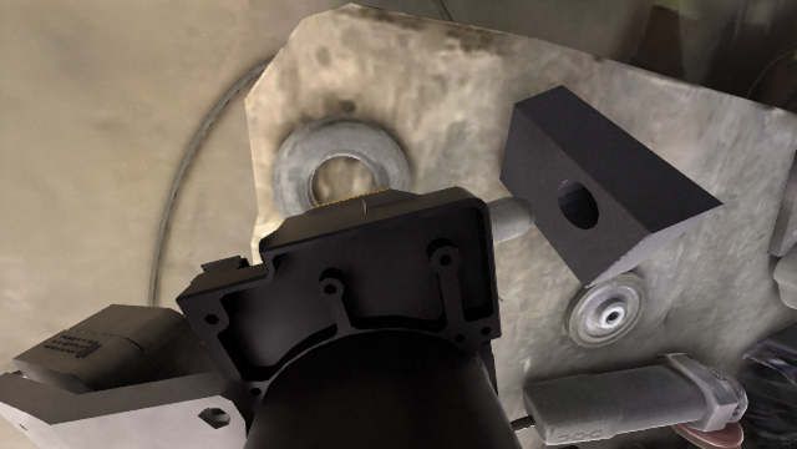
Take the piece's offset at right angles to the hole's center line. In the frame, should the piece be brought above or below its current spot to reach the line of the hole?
Below
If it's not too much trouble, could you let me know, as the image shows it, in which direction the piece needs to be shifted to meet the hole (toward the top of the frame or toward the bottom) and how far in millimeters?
Toward the bottom of the frame, 7.2 mm
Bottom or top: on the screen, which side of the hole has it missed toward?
top
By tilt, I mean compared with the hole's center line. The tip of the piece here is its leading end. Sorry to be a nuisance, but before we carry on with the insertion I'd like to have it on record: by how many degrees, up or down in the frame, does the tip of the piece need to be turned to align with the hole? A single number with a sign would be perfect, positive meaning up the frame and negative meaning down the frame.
+4°
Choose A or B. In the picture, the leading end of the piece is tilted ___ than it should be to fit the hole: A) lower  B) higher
A
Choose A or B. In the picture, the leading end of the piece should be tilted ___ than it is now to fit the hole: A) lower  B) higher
B
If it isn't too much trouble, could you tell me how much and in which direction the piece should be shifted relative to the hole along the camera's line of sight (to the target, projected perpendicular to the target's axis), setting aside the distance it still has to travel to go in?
7.7 mm toward the camera
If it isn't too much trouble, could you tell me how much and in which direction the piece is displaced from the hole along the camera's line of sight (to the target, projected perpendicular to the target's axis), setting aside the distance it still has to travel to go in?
7.7 mm away from the camera
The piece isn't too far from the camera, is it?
Yes, it is.
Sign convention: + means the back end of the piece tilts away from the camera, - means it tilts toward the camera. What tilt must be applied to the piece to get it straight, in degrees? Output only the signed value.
+8
